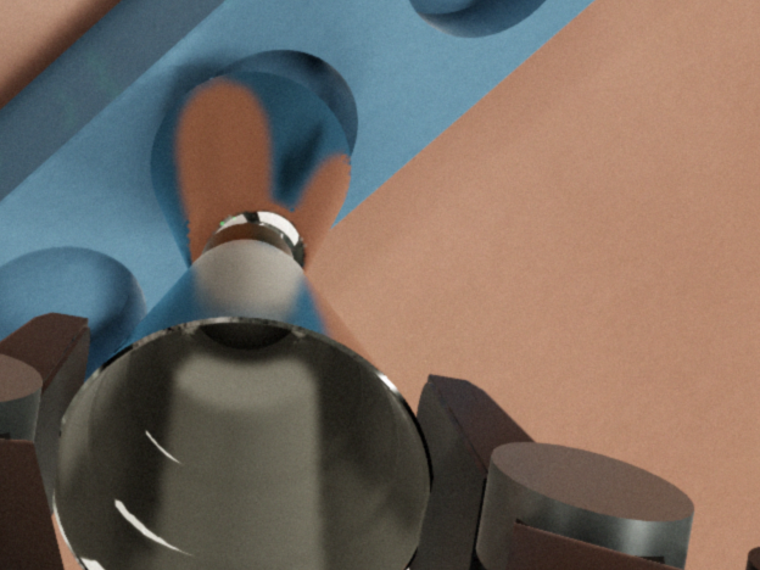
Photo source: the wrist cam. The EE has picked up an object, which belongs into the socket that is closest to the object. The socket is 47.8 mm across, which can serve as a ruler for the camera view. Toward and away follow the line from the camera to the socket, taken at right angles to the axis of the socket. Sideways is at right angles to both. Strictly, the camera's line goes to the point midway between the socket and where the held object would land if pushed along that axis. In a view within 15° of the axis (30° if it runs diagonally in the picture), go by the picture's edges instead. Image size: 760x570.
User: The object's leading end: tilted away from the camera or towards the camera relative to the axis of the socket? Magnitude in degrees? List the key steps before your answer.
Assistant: Leading end at [250, 167]
50 mm back along its center line: [247, 259]
If it were straight, that would be at [338, 290]
The difference has a component of 66.4 px towards the camera
At about 4.21 px/mm, that's 66.4 / 4.21 = 15.8 mm
Its tail end leans asin(15.8 / 50) = 18° that way, so its leading end points away from the camera
=> away, 18°
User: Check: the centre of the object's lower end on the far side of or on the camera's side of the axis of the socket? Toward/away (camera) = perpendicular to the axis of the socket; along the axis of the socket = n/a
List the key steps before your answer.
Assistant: Leading end at [250, 167], socket at [268, 140]
Gap along the axis ≈ 17.3 mm
Pushed straight in, it lands at [226, 135]
Its miss has a component of 29.3 px towards the camera
Scale that way ≈ 3.45 px/mm
Offset = 29.3 / 3.45 = 8.5 mm
=> camera's side
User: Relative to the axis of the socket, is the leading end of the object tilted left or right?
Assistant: right
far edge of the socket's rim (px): [314, 202]
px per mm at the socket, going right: 4.1
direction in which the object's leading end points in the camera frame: [0.06, -0.28, 0.96]
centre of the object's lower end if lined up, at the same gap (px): [294, 172]
